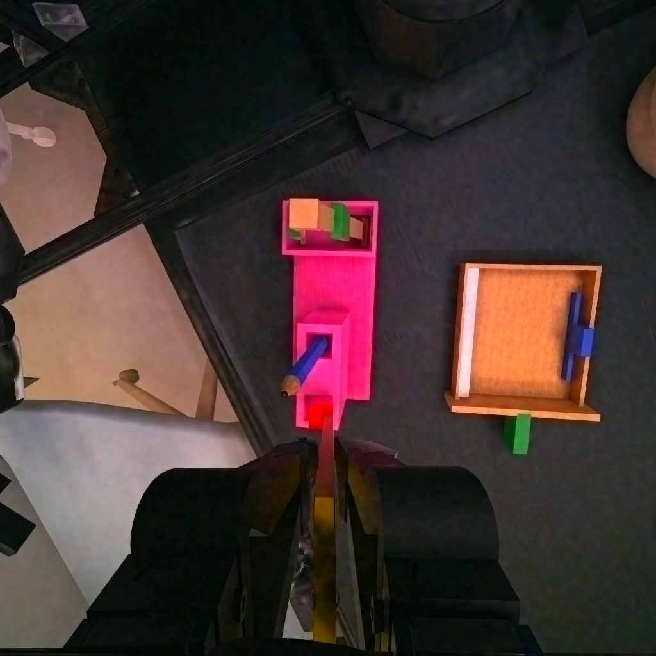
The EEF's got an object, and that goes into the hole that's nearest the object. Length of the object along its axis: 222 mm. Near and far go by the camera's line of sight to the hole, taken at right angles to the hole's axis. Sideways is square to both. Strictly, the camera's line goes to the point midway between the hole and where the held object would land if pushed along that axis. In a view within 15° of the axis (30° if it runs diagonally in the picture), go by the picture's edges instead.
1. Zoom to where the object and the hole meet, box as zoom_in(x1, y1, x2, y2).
zoom_in(280, 350, 380, 450)
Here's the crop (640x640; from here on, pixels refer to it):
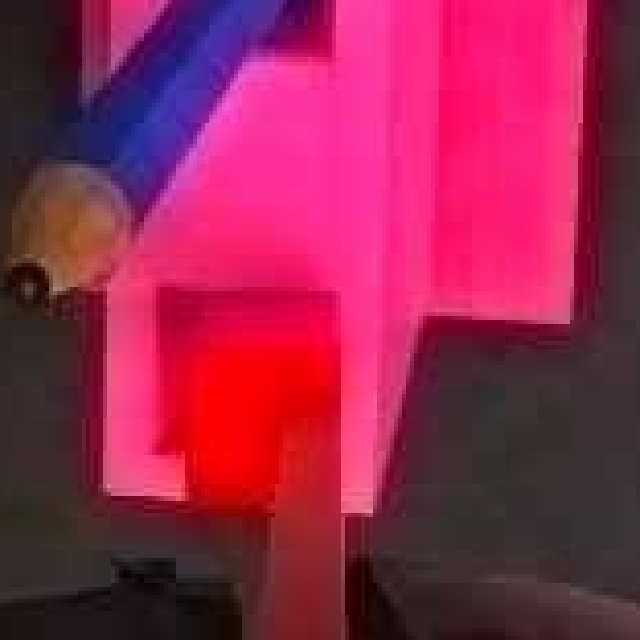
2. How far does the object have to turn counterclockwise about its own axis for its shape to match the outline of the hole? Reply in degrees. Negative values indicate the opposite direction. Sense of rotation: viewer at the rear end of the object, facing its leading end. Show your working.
Across its leading end, its midline runs from x=214, y=355 to x=339, y=354
Matched to the hole, that would run from x=214, y=352 to x=339, y=358
So it's rolled about 3° counterclockwise
Answer: -3
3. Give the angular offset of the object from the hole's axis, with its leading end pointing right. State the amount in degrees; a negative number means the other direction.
-1
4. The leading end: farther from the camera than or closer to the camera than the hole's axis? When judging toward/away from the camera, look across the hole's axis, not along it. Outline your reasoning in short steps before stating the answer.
Leading end at x=276, y=355, hole at x=240, y=374
Gap along the axis ≈ 5.6 mm
Pushed straight in, it lands at x=283, y=339
Its miss has a component of 49.5 px closer to the camera
Scale that way ≈ 7.7 px/mm
Offset = 49.5 / 7.7 = 6.4 mm
Answer: closer
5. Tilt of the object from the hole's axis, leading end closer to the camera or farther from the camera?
farther
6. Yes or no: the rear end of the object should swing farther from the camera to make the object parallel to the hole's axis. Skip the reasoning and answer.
yes
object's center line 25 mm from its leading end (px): x=271, y=381
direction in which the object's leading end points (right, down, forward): [0.01, 0.08, 1.00]
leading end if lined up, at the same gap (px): x=233, y=391
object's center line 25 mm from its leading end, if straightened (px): x=244, y=436
